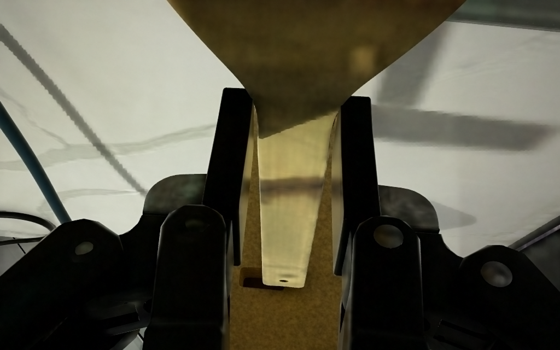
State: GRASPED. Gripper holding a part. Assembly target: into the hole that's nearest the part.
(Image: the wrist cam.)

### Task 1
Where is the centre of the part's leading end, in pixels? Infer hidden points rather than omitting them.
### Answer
(283, 279)
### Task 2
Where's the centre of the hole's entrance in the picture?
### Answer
(262, 278)
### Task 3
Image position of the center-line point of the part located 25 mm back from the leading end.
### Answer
(284, 268)
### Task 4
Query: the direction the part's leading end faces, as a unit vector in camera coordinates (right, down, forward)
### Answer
[-0.01, 0.40, 0.92]
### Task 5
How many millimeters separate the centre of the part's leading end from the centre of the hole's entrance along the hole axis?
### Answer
Can't tell exactly from nearly end-on: roughly 0 to 15 mm. A look from the side would settle it.
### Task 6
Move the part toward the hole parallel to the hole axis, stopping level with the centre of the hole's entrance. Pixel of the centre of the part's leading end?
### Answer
(283, 280)
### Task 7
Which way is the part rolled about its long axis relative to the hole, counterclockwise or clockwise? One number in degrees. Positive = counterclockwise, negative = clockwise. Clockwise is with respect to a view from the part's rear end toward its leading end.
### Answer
+1
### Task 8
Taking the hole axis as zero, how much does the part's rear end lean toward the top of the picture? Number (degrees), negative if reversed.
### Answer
+4
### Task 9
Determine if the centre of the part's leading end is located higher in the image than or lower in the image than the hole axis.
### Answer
Lower
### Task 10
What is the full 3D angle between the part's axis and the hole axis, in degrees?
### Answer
4
